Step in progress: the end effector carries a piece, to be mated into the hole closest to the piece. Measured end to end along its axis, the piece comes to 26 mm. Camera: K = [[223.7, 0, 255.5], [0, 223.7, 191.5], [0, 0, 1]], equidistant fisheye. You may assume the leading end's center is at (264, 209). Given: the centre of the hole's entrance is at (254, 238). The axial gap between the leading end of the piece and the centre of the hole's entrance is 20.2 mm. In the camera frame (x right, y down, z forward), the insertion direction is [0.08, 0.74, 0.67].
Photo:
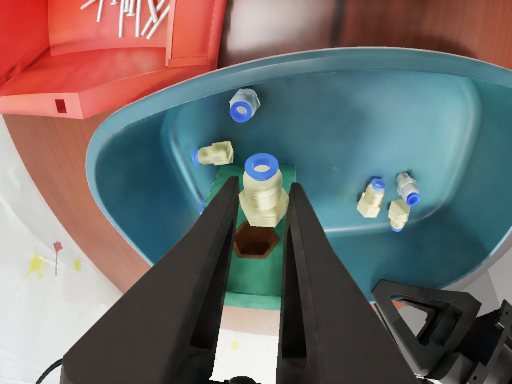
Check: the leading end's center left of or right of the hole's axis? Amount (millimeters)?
Right, 6 mm

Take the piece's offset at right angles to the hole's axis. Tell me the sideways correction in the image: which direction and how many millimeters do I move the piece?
Left, 6 mm

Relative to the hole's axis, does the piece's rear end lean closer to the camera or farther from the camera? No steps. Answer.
Closer
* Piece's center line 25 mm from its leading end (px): (261, 166)
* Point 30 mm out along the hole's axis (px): (246, 191)
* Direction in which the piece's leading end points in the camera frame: [0.07, 0.60, 0.80]
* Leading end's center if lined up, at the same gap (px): (249, 209)
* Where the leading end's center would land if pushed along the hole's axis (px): (266, 238)
